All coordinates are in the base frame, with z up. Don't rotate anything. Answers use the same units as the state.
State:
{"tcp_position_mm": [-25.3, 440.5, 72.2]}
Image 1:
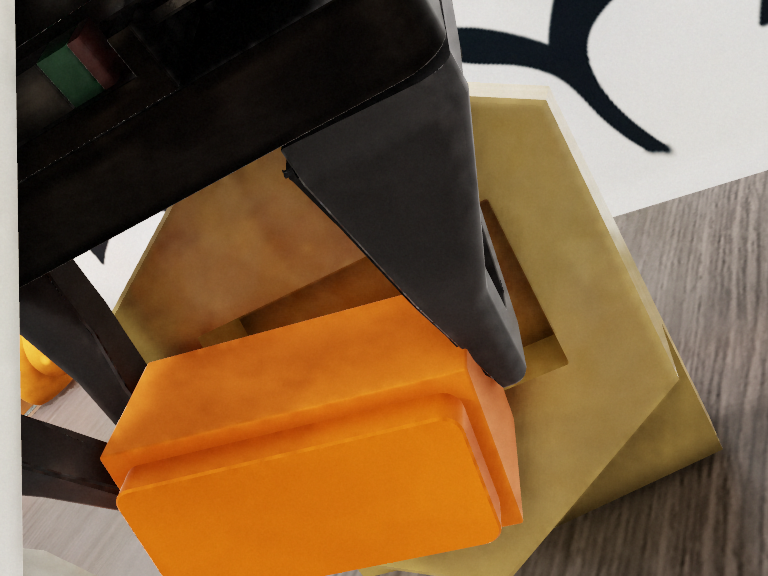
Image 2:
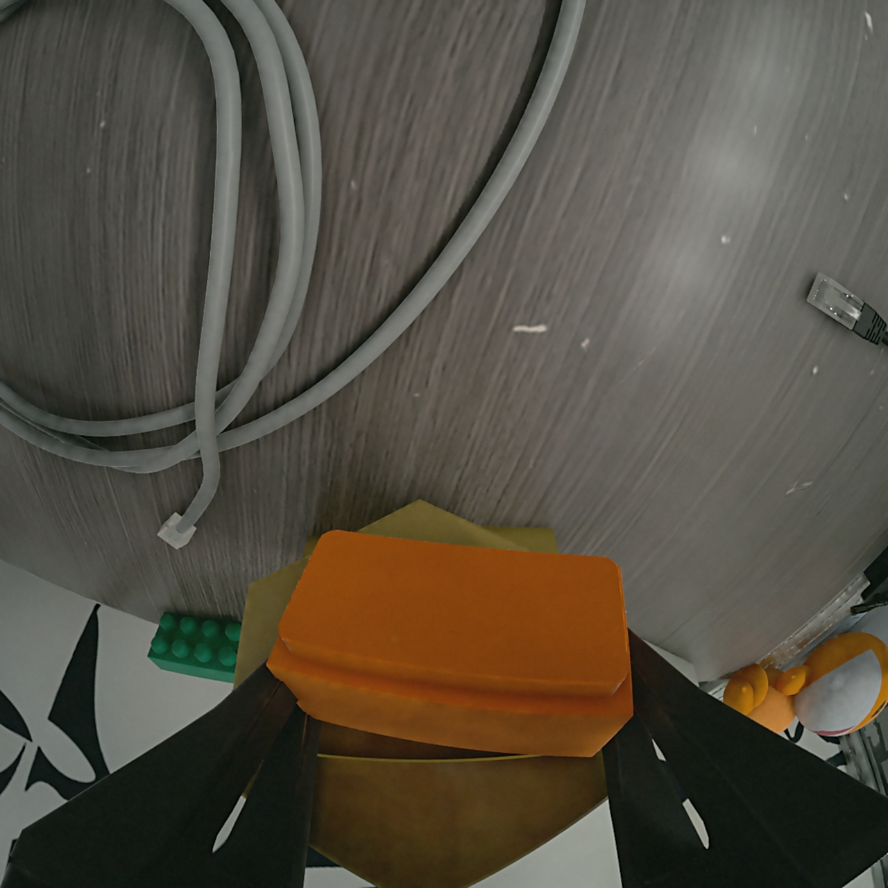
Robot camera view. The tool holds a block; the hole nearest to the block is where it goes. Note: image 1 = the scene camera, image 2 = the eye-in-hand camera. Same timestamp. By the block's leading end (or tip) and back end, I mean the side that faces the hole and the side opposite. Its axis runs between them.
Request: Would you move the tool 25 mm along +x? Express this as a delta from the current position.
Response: [25.0, 0.0, 0.0]
